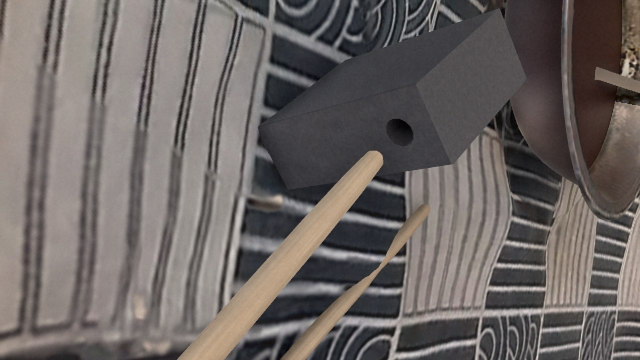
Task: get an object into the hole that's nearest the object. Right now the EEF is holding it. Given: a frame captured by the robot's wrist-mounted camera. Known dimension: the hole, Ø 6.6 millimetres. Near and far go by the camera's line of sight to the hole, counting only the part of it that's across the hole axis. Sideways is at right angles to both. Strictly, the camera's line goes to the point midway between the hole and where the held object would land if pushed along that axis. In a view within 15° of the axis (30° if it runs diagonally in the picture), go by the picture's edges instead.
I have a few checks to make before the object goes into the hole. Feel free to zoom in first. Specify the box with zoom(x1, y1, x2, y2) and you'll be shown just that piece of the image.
zoom(300, 80, 440, 220)
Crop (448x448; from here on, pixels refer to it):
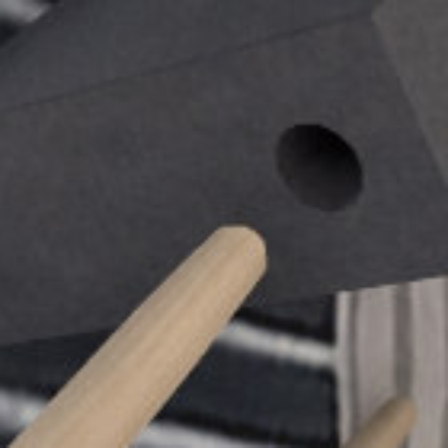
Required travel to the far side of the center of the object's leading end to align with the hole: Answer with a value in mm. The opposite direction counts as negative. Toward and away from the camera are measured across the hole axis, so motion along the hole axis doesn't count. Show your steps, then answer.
Leading end at (245, 244), hole at (318, 167)
Gap along the axis ≈ 9.2 mm
Pushed straight in, it lands at (317, 174)
Its miss has a component of 5.6 px to the far side
Scale that way ≈ 11.39 px/mm
Offset = 5.6 / 11.39 = 0.5 mm
Answer: -0.5
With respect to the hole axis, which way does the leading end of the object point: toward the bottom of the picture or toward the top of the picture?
up
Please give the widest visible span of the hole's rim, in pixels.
100 px
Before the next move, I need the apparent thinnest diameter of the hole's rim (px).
74 px
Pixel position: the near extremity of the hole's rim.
(346, 140)
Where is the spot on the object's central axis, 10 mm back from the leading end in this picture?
(167, 334)
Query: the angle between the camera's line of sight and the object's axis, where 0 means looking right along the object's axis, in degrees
45 deg
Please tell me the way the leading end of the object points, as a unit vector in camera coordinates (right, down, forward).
[0.52, -0.56, 0.64]
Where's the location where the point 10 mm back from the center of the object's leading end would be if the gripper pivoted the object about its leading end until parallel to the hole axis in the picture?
(160, 327)
